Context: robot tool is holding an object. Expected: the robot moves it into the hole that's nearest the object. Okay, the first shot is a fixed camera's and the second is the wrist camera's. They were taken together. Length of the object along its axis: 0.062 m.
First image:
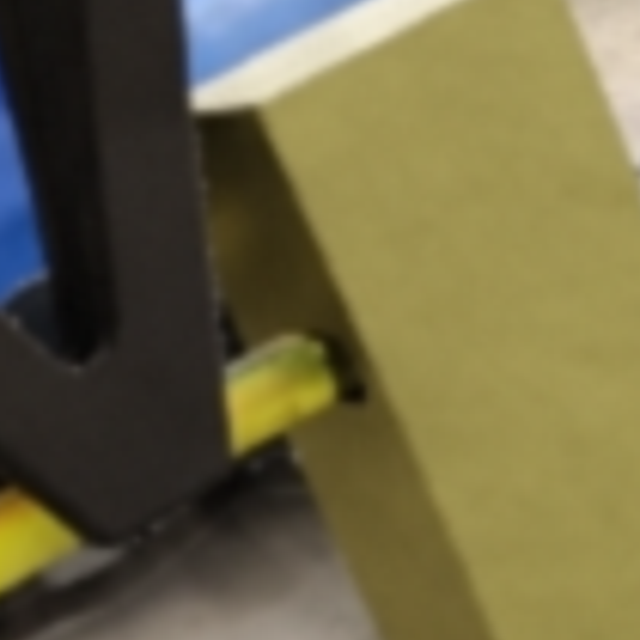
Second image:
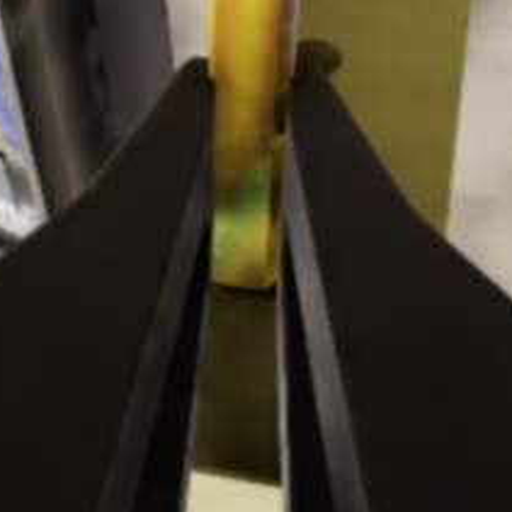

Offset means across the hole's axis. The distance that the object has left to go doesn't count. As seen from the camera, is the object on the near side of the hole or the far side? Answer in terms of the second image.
near

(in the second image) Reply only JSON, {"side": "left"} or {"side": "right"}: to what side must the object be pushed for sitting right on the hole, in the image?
{"side": "right"}

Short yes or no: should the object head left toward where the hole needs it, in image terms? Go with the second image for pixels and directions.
No
